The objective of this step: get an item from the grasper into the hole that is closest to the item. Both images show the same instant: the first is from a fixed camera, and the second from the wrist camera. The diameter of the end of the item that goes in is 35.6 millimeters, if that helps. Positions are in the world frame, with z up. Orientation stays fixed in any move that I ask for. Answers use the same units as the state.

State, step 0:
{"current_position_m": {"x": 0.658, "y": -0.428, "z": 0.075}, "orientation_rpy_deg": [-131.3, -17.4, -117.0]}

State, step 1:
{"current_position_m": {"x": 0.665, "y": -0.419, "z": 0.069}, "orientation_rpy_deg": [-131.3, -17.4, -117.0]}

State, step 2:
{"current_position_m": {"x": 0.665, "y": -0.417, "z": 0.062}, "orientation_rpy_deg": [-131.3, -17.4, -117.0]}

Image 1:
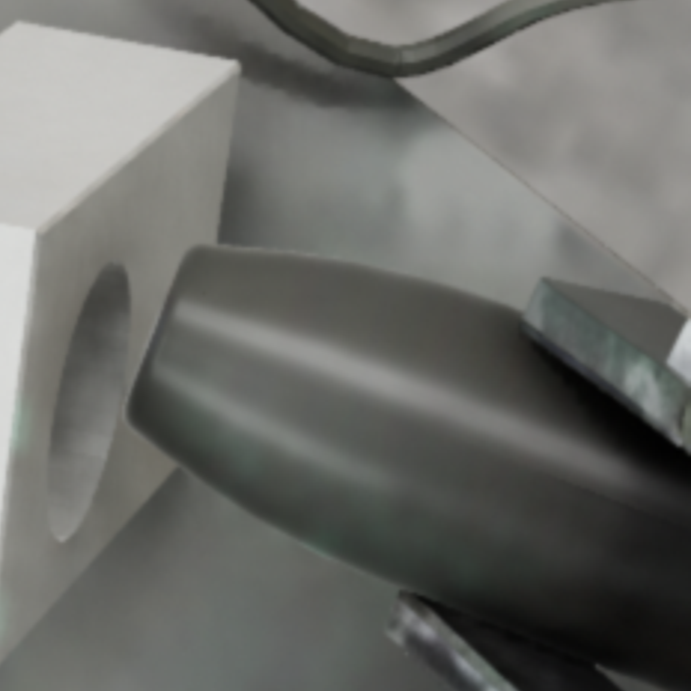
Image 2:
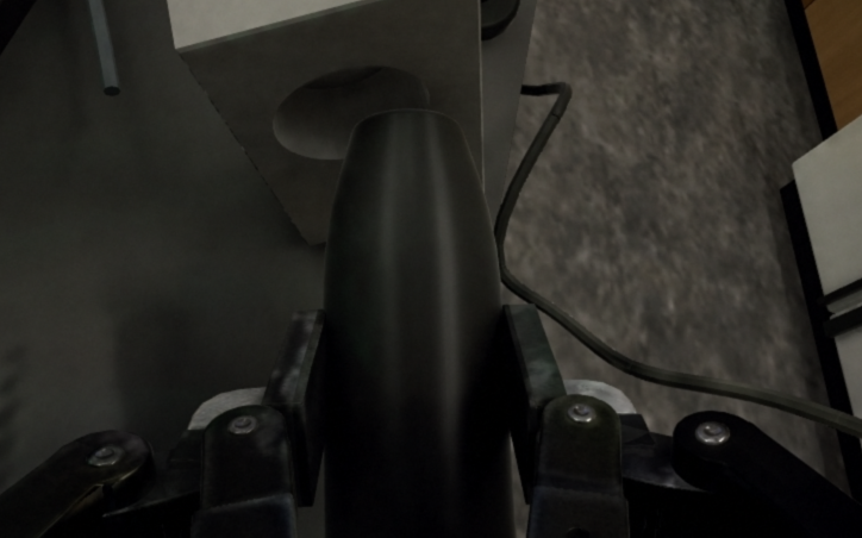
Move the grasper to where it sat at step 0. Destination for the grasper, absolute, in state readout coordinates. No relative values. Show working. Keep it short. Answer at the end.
Now at {"x": 0.665, "y": -0.417, "z": 0.062}
Move by {"x": -0.007, "y": -0.011, "z": 0.013}
x: 0.665 - 0.007 = 0.658
y: -0.417 - 0.011 = -0.428
z: 0.062 + 0.013 = 0.075
Answer: {"x": 0.658, "y": -0.428, "z": 0.075}
